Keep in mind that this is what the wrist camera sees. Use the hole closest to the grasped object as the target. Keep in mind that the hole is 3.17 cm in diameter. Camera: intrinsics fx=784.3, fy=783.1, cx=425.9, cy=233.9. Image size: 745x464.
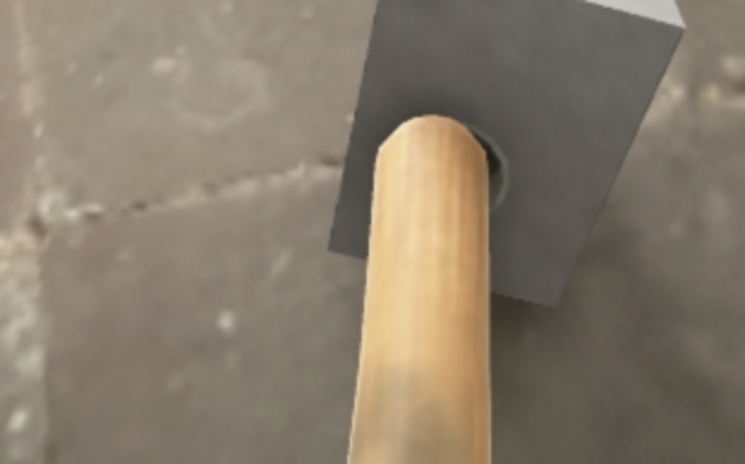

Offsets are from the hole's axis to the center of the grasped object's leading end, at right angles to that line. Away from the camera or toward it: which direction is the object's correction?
Away from the camera.
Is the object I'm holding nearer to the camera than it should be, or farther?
It's nearer than it should be.
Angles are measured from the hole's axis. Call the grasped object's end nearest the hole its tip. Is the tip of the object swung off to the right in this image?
No.
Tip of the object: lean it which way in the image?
Right
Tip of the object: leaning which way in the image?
Left
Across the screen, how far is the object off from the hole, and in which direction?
4.2 mm to the left
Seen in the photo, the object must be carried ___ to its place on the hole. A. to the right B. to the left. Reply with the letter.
A
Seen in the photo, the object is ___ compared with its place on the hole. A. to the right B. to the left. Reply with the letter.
B
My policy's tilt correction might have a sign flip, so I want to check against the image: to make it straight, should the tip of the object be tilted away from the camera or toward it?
The tip should be tilted away from the camera.
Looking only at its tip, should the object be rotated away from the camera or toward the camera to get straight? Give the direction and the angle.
Away from the camera, 10°
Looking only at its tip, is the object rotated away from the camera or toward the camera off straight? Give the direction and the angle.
Toward the camera, 10°
